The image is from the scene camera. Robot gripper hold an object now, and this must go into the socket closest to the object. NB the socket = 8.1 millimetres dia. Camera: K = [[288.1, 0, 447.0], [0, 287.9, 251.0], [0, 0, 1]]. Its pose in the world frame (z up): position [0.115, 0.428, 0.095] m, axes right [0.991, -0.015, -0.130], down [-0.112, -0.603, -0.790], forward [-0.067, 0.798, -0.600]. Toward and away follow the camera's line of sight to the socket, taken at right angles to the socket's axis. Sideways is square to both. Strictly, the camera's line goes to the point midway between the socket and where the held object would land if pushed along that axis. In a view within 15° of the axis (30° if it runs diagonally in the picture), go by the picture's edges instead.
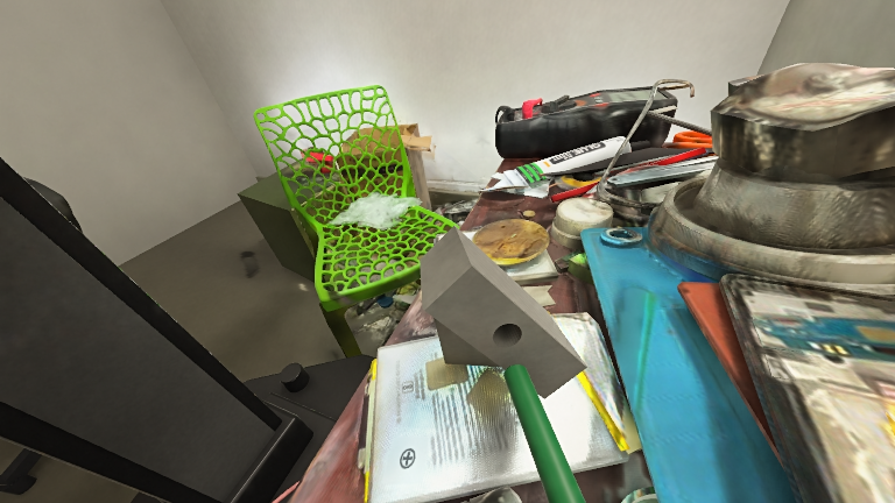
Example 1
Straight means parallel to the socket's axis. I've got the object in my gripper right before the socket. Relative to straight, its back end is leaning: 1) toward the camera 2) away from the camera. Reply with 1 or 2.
2
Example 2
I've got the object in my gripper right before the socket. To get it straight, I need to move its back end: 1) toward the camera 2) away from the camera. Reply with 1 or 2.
1
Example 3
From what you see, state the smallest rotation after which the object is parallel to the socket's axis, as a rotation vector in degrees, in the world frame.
[-7, -1, -1]
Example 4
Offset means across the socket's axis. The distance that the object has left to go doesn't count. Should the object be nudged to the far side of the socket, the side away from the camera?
No
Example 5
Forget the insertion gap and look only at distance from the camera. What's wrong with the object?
Too far from the camera.
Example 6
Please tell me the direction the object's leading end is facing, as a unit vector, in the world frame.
[-0.15, 0.98, -0.09]
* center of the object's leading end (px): (514, 371)
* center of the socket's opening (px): (507, 335)
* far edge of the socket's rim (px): (511, 346)
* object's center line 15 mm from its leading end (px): (537, 428)
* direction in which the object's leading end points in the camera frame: [-0.15, -0.51, 0.85]
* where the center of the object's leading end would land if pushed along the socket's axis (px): (508, 357)
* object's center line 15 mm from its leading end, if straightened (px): (536, 423)
